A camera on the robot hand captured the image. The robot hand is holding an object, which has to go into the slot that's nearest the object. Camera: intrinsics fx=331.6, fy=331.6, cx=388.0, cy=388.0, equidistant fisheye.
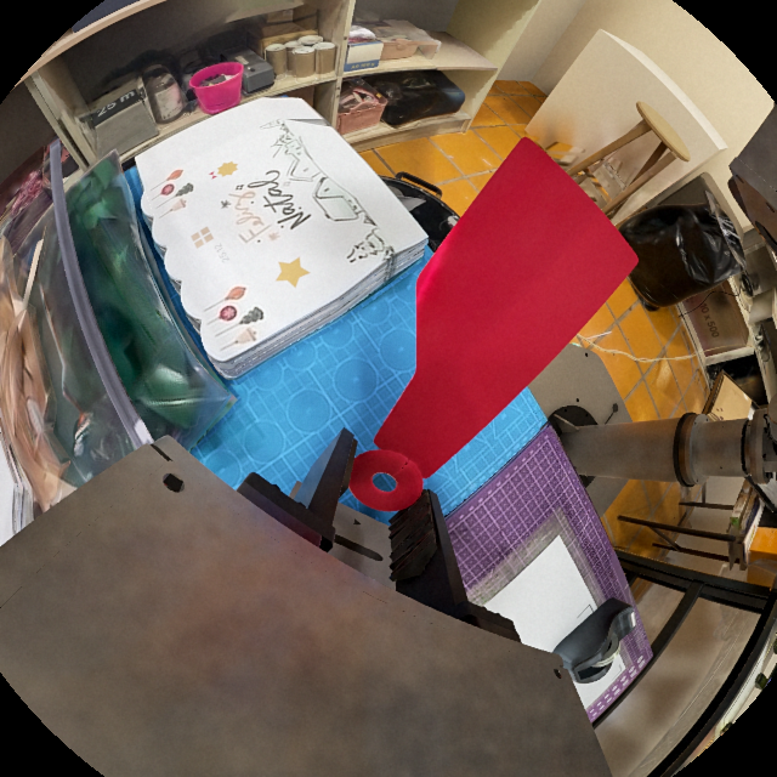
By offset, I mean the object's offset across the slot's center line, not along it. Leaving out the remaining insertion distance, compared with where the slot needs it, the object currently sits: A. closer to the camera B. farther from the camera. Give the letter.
A
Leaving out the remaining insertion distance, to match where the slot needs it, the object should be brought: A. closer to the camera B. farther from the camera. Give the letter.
B
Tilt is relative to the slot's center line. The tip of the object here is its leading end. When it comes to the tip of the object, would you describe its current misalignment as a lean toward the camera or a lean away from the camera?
Away
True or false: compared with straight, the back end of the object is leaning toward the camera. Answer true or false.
true
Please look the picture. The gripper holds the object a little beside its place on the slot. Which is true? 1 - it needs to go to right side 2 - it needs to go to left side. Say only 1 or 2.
1
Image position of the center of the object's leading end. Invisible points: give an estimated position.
(367, 506)
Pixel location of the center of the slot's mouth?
(352, 546)
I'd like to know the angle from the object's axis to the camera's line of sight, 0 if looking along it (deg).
52°
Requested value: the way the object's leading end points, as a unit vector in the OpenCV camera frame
[-0.50, 0.80, 0.33]
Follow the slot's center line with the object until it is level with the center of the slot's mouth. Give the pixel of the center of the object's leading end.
(340, 542)
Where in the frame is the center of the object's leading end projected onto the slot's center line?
(379, 510)
